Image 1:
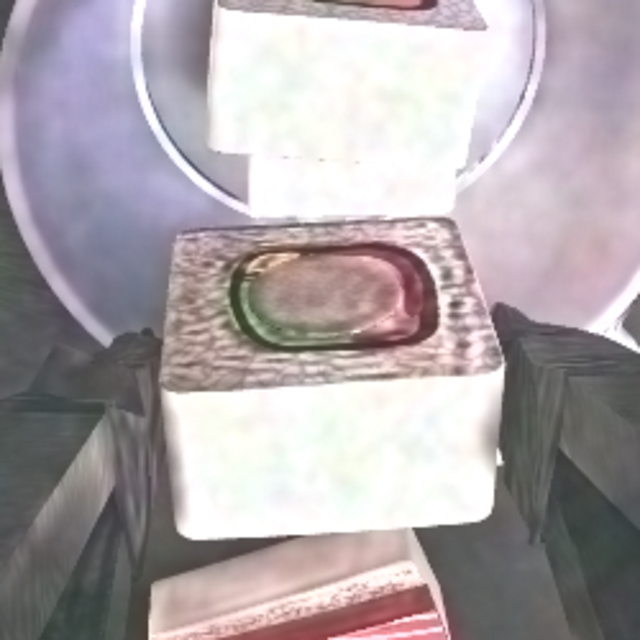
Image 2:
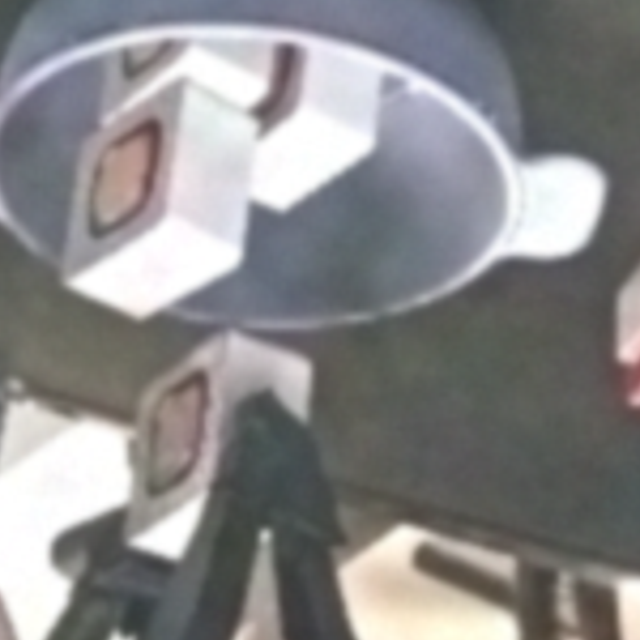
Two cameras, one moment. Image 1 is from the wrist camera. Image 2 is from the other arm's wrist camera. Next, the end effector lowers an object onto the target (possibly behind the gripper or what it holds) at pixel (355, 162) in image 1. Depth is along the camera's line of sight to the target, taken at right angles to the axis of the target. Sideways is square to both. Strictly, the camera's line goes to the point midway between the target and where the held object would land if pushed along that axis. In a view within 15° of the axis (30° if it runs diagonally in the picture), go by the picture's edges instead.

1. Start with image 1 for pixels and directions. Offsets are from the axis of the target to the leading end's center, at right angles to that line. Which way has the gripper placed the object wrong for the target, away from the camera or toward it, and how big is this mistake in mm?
Toward the camera, 6 mm.

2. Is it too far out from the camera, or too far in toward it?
Too far in toward the camera, 6 mm.

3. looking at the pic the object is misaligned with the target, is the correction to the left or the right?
to the right
